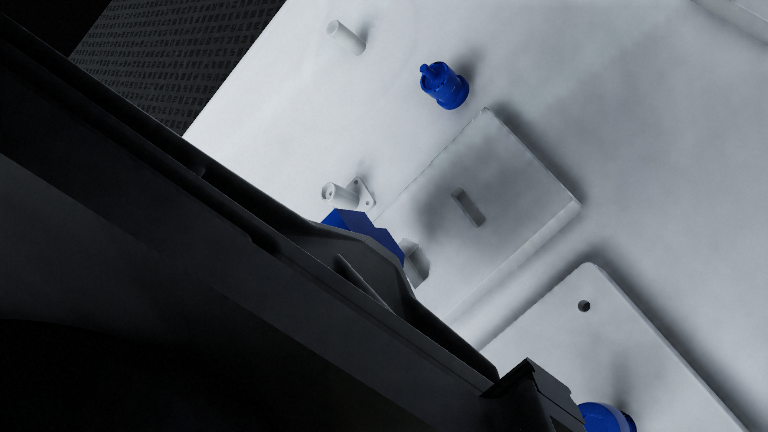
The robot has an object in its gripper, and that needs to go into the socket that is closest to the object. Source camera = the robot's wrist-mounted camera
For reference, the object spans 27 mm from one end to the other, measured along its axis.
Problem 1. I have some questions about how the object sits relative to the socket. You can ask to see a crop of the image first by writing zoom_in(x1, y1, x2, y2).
zoom_in(360, 200, 480, 320)
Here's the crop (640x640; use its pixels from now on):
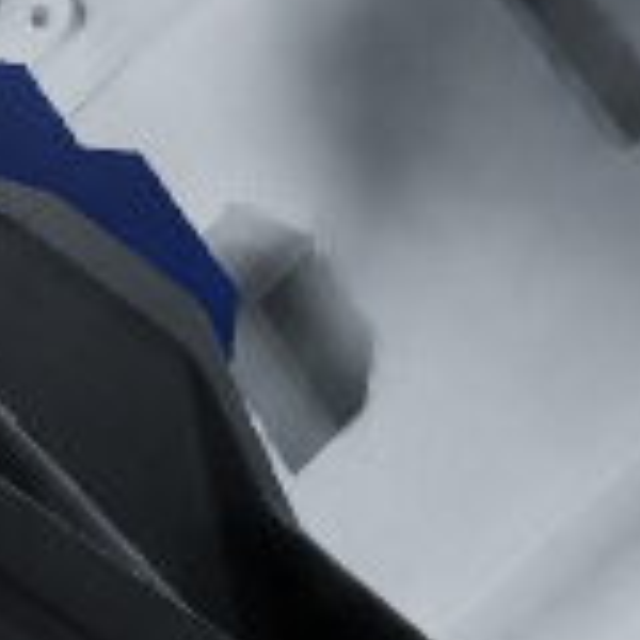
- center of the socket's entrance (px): (279, 318)
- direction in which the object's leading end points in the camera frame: [0.51, 0.06, 0.86]
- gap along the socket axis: 15 mm
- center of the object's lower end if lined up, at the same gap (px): (143, 267)
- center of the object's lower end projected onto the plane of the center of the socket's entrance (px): (279, 315)

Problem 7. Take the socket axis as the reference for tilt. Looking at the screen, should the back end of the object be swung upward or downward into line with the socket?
upward

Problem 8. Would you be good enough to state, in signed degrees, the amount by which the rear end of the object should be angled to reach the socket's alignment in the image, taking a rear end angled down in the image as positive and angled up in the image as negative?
-9°

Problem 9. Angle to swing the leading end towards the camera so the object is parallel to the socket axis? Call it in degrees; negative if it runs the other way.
12

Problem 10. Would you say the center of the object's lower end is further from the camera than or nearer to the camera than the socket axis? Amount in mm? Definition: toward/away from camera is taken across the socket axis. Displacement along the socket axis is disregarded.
0 mm
